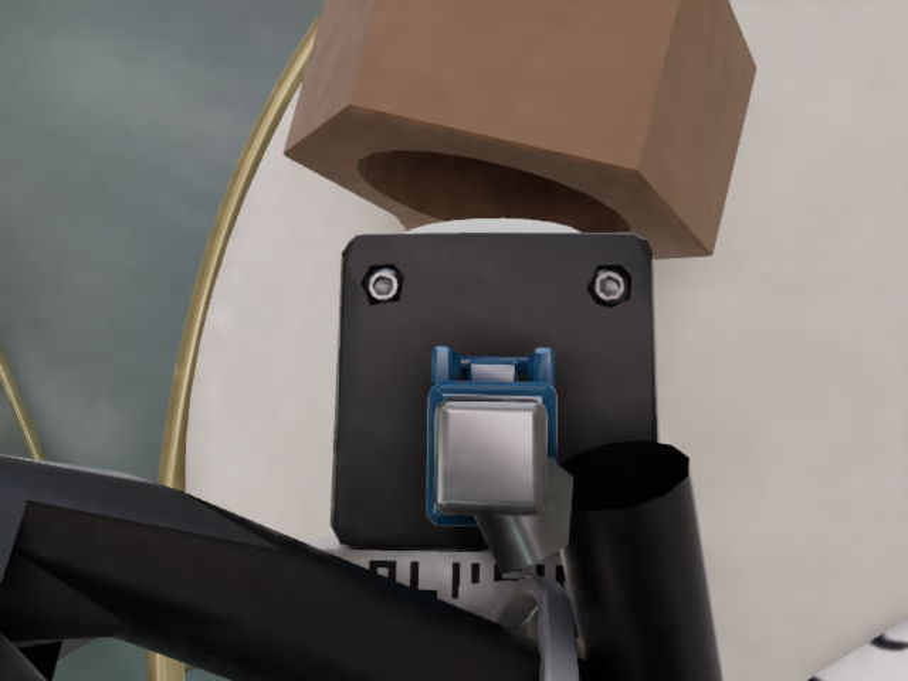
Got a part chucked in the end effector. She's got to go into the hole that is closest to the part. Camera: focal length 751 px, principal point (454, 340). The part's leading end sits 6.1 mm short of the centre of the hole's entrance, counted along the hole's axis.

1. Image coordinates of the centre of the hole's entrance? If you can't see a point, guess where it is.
(492, 205)
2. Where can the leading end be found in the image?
(490, 240)
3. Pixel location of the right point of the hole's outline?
(627, 239)
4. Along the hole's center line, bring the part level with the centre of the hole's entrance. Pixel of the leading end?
(496, 217)
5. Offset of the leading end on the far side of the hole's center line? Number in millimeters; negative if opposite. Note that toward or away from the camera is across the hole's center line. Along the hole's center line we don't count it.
+10.5
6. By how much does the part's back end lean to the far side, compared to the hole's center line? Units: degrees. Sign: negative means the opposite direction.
-1.4
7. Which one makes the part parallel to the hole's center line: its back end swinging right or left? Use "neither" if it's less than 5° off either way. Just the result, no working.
left
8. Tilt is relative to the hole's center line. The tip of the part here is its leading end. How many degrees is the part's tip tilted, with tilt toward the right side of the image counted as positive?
-14.4°
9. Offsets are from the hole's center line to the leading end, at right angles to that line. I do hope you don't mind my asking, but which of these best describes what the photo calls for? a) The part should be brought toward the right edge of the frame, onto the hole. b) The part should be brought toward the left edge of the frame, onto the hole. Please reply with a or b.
b
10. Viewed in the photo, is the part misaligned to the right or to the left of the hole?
Right
